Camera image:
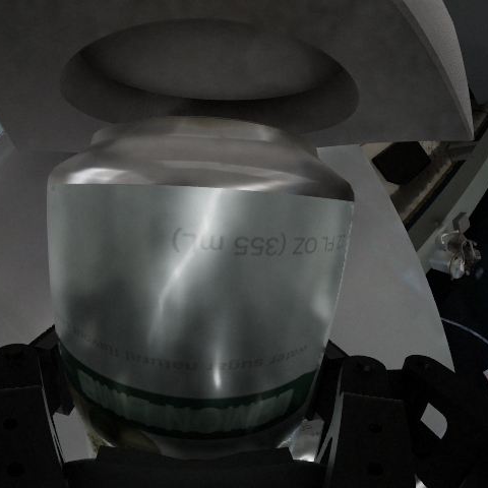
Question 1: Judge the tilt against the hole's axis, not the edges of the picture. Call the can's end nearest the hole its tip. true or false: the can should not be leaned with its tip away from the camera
false
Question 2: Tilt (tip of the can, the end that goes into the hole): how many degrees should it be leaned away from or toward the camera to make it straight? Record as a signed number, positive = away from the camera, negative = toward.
3°
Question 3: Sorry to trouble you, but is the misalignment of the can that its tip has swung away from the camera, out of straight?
No
